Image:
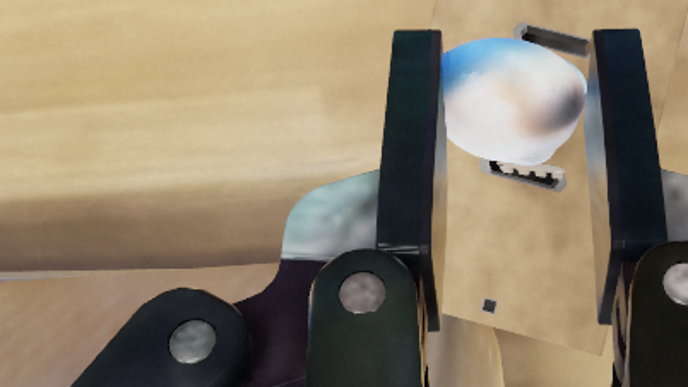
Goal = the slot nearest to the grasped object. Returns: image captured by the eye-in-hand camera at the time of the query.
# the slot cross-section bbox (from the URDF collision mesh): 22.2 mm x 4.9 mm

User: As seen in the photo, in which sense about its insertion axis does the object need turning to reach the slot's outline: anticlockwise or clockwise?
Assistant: clockwise

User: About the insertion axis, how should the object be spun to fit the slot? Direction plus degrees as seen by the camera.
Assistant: CW 8°

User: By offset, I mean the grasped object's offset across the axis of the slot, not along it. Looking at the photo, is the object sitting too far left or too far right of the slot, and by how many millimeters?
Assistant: Too far right, 2.7 mm

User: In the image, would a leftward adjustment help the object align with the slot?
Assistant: Yes

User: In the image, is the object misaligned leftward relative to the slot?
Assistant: No

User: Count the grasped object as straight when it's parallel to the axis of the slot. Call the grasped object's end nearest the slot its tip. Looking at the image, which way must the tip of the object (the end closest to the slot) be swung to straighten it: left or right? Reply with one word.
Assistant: left

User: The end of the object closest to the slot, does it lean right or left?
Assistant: It leans right.

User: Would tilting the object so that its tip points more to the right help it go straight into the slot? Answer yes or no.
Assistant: no

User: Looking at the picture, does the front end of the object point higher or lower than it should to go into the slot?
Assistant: lower

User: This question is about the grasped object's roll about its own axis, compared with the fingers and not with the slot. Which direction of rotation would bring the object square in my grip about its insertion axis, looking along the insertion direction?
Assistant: Counterclockwise

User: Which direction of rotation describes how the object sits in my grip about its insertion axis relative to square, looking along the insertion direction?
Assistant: Clockwise
